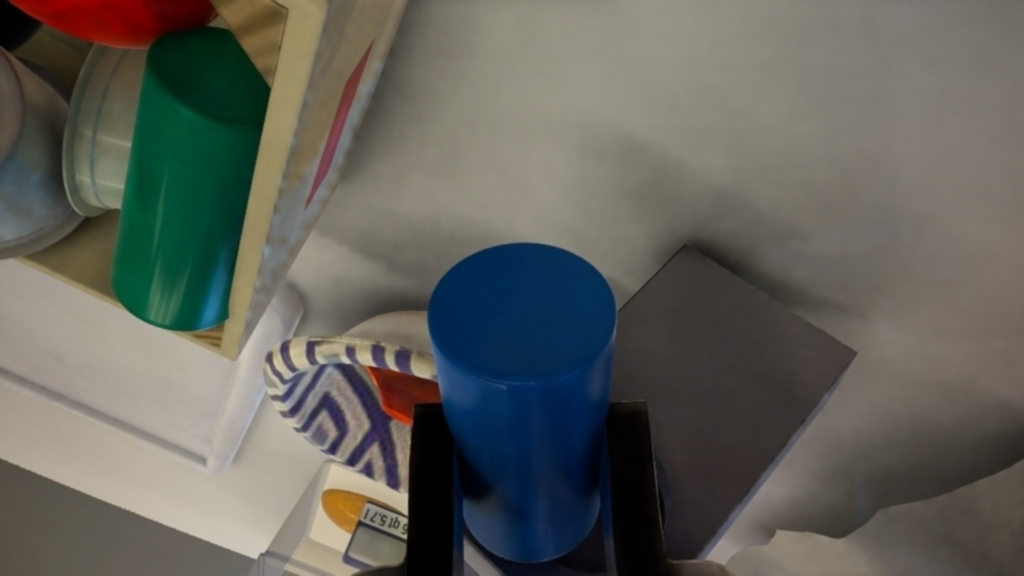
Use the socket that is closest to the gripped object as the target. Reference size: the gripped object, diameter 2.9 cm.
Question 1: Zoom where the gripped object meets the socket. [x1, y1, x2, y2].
[340, 156, 760, 576]
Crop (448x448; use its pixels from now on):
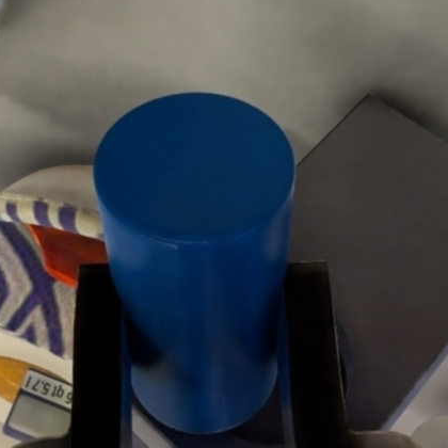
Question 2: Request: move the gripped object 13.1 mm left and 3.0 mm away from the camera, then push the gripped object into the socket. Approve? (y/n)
No. That move goes the wrong way. Tilt the gripped object's tail end 8.9° toward the camera, pivoting on its leading end. Move the gripped object 13.1 mm right and 3.0 mm away from the camera. Then guide it straight in.
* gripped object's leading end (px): [203, 363]
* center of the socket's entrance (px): [268, 358]
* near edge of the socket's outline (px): [271, 444]
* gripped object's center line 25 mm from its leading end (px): [199, 293]
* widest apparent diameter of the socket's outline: 169 px
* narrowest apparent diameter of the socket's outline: 160 px
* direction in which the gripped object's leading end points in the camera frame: [0.04, 0.69, 0.73]
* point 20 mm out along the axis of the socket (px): [271, 320]
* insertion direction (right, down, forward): [0.06, 0.56, 0.82]
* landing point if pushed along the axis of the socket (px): [204, 373]
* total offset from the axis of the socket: 13.4 mm
